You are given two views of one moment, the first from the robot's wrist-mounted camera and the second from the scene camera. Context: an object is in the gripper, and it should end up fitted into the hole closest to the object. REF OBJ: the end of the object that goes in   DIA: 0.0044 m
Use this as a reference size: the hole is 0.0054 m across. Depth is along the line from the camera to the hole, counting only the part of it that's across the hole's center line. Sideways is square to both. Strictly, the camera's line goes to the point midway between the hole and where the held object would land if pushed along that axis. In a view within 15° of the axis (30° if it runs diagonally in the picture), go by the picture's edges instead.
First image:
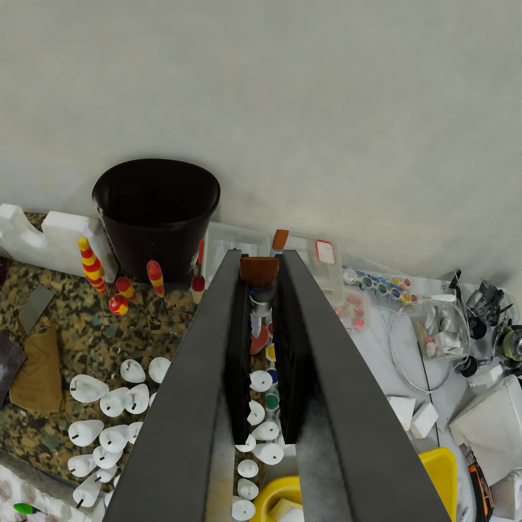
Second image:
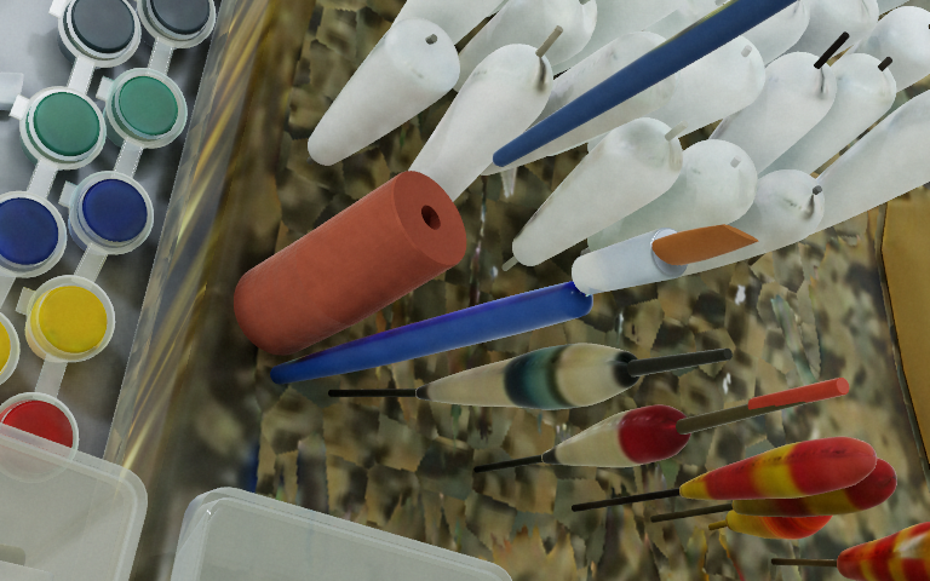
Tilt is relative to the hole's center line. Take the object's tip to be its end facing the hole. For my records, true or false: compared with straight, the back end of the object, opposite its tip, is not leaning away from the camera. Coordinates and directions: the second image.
True
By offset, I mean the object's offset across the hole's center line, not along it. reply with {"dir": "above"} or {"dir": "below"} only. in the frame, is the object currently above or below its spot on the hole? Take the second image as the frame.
{"dir": "above"}
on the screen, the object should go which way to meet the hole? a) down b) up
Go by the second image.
a
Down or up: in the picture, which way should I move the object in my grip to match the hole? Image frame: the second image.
down
